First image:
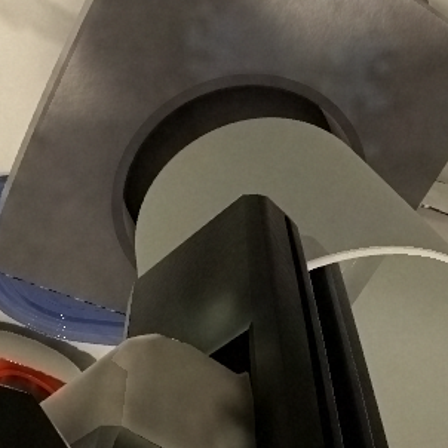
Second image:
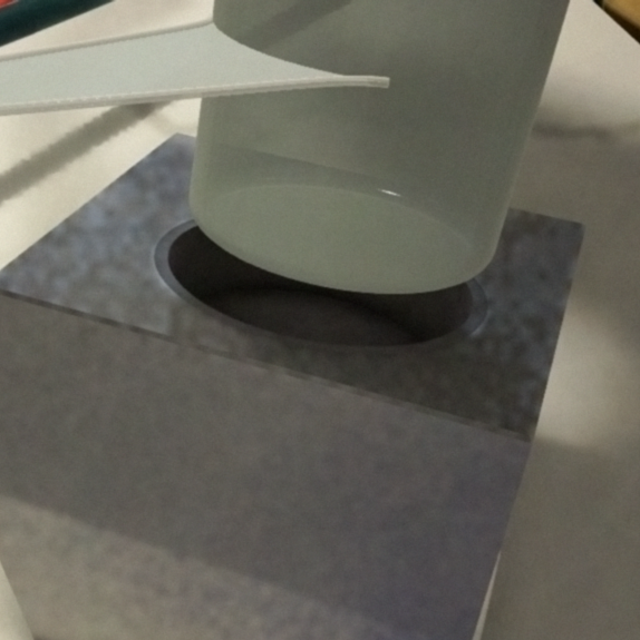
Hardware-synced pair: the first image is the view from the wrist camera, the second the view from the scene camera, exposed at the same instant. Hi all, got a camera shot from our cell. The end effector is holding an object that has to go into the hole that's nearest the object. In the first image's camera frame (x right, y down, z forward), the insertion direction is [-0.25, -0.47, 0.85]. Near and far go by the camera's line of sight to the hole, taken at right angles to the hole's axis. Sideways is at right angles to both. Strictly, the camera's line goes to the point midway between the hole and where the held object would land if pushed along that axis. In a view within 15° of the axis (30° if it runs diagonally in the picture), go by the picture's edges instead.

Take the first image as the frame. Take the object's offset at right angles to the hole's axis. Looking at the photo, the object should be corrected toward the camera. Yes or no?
Yes

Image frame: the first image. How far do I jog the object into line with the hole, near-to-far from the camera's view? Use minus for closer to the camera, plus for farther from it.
-2.2 mm

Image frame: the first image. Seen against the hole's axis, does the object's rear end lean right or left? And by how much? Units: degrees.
Right, 1°
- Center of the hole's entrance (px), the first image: [244, 201]
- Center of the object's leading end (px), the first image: [257, 229]
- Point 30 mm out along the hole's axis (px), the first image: [285, 289]
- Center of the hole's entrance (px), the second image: [318, 273]
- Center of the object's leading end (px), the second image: [336, 234]
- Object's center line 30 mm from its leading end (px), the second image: [378, 35]
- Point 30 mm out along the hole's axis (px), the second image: [356, 84]
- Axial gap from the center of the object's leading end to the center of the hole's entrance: 0.76 cm
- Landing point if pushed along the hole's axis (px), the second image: [327, 279]
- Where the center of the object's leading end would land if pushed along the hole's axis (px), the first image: [248, 211]

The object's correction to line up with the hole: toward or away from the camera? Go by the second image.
Away
